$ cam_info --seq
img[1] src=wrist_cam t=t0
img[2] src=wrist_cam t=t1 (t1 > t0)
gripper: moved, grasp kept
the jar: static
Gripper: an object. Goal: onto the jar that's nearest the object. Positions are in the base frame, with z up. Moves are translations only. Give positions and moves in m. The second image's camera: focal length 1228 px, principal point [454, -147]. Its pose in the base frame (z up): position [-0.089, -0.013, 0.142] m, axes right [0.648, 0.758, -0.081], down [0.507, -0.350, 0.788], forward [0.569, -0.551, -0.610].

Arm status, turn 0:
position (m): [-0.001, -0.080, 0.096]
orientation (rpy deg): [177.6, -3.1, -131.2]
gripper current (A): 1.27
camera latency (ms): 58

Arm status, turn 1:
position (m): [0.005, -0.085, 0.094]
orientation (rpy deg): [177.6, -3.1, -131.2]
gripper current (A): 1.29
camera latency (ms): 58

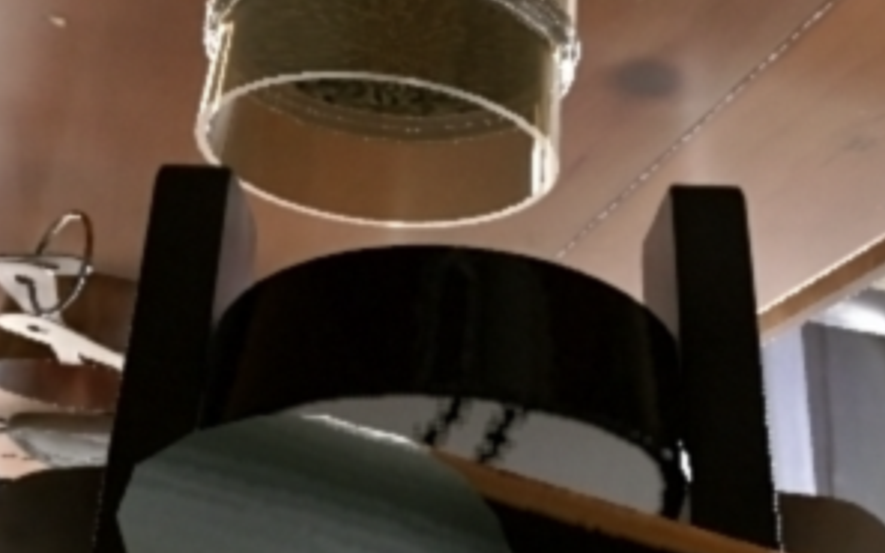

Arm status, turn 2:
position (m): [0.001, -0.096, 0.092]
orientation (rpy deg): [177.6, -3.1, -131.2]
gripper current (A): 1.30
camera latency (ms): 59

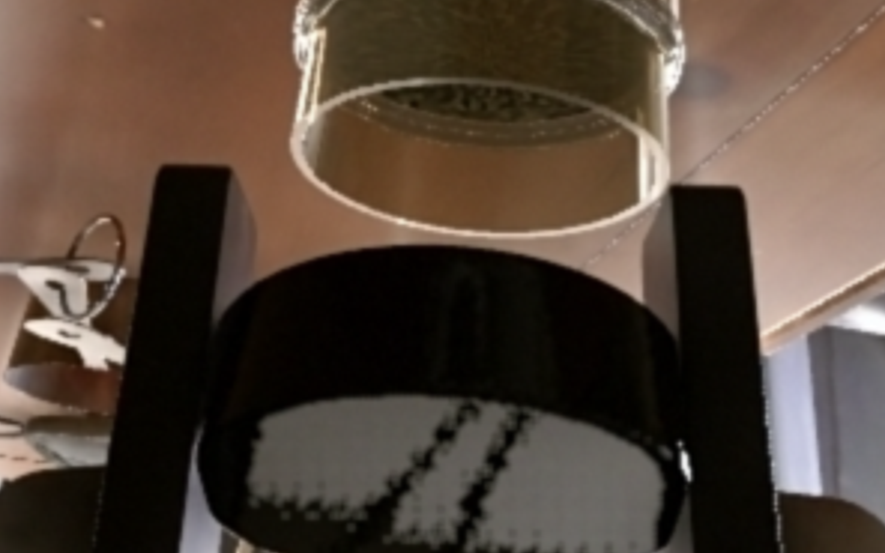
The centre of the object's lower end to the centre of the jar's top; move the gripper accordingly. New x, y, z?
[0.001, -0.094, 0.072]
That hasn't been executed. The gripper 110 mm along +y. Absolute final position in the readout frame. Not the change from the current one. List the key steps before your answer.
Now at [0.001, -0.096, 0.092]
Move by [0.000, 0.110, 0.000]
x: 0.001 + 0.000 = 0.001
y: -0.096 + 0.110 = 0.014
z: 0.092 + 0.000 = 0.092
Answer: [0.001, 0.014, 0.092]
